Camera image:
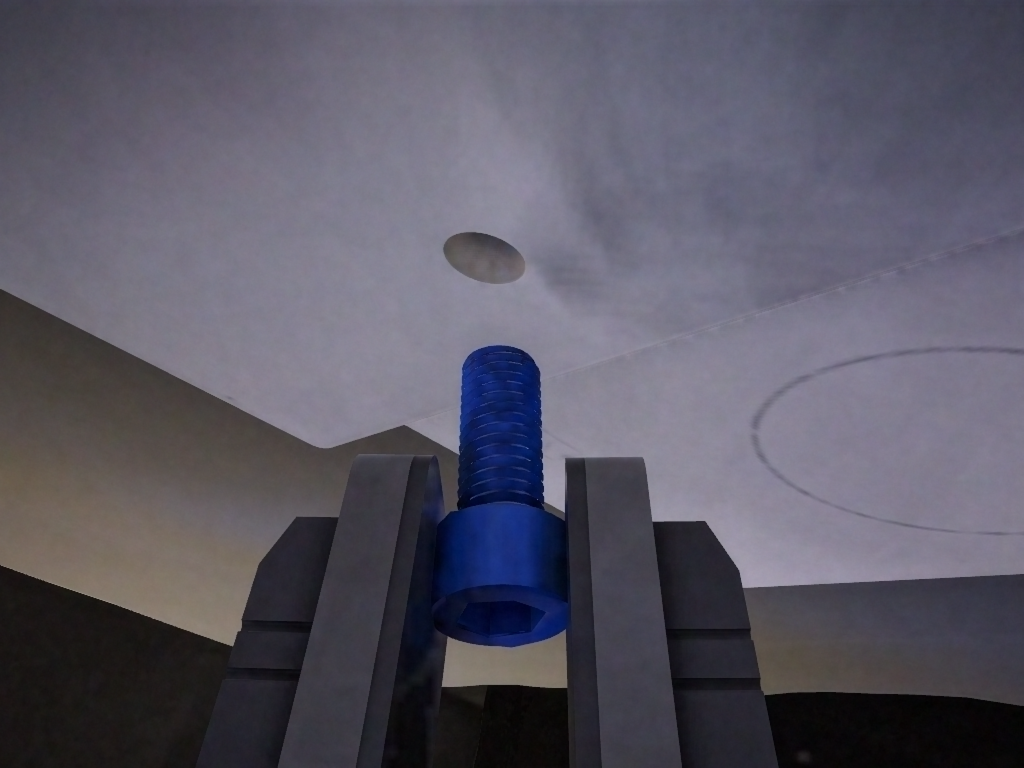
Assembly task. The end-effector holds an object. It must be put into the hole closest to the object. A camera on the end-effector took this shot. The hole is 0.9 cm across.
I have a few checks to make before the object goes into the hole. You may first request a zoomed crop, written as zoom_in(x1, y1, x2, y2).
zoom_in(260, 220, 780, 740)
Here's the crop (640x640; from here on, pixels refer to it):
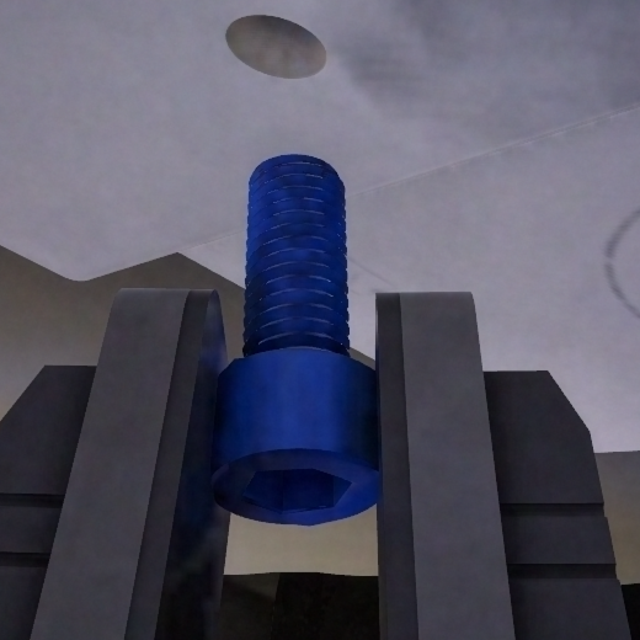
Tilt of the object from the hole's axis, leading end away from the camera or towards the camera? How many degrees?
14° away
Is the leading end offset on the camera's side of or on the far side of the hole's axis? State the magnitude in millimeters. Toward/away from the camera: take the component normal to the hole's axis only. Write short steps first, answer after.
Leading end at [296, 184], hole at [275, 49]
Gap along the axis ≈ 10.5 mm
Pushed straight in, it lands at [324, 85]
Its miss has a component of 21.5 px away from the camera
Scale that way ≈ 6.09 px/mm
Offset = 21.5 / 6.09 = 3.5 mm
Answer: 3.5 mm to the far side
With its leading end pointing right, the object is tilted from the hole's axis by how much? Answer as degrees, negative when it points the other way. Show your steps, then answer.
Leading end at [296, 184]
20 mm back along its center line: [297, 387]
If it were straight, that would be at [236, 401]
The difference has a component of 52.2 px right
At about 12.91 px/mm, that's 52.2 / 12.91 = 4.0 mm
Its rear end leans asin(4.0 / 20) = 12° that way, so its leading end points left
Answer: -12
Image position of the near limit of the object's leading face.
[304, 152]
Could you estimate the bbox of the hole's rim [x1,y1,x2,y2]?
[226, 16, 324, 79]
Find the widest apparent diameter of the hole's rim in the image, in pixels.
102
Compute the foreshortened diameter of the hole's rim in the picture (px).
56
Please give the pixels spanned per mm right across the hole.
11.4
